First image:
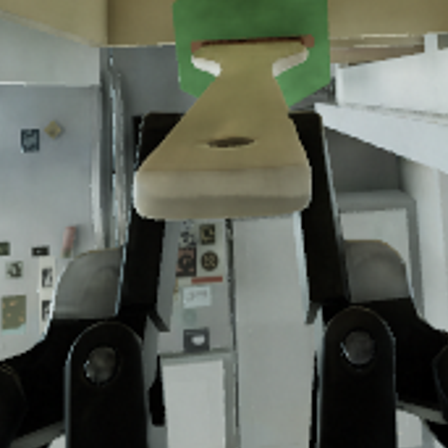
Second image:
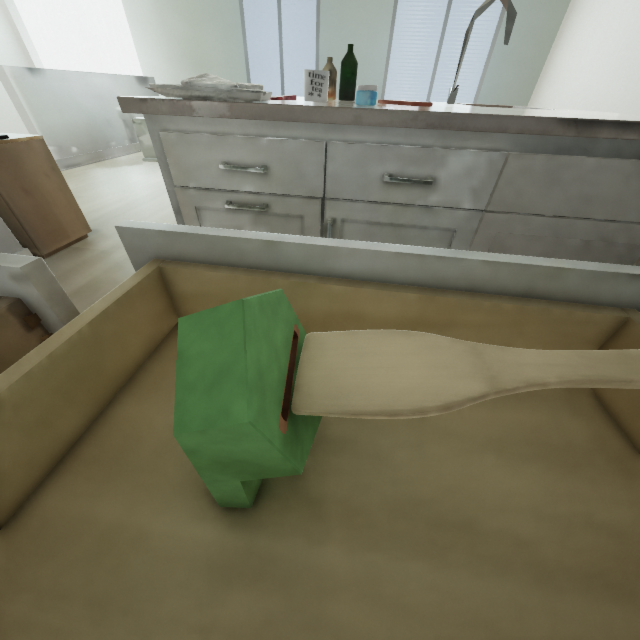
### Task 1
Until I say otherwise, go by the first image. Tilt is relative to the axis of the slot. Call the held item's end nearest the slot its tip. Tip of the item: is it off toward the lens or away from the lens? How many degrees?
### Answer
Away from the lens, 15°
